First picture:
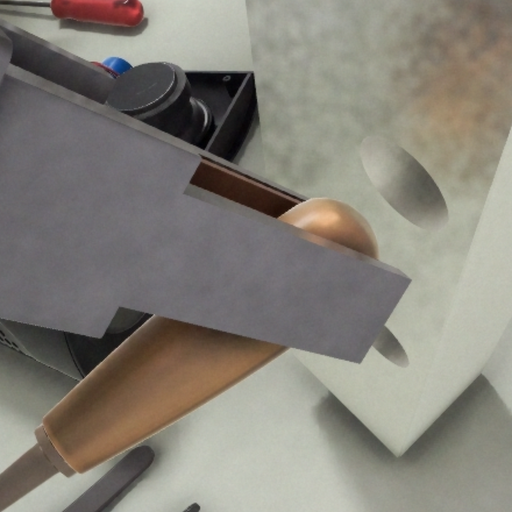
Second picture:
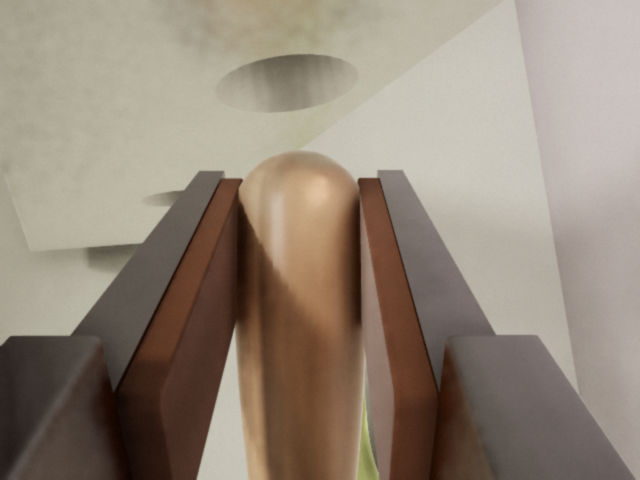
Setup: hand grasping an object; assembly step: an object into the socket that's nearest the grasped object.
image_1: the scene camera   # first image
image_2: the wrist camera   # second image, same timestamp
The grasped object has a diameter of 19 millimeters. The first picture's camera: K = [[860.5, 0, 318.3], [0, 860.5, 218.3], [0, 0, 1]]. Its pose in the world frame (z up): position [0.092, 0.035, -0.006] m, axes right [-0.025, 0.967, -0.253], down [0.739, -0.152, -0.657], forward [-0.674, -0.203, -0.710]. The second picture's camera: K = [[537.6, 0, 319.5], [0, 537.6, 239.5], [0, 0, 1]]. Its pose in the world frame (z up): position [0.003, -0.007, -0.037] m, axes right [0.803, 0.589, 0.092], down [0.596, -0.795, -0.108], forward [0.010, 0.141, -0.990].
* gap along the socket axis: 9.9 mm
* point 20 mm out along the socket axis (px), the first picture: [321, 257]
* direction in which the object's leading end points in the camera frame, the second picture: [0.00, -1.00, 0.08]
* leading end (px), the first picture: [366, 221]
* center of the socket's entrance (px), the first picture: [402, 184]
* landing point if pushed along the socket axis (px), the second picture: [291, 87]
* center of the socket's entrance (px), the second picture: [287, 87]
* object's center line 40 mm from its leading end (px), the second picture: [299, 434]
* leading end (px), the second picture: [299, 152]
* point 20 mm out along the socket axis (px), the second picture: [305, 221]
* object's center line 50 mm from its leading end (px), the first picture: [121, 405]
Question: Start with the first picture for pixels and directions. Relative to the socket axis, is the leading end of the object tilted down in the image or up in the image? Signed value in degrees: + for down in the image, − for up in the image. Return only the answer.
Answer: 5
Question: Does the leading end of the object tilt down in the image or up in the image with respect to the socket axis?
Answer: down
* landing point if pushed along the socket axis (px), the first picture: [405, 186]
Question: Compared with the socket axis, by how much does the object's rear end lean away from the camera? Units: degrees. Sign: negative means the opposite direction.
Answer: 6
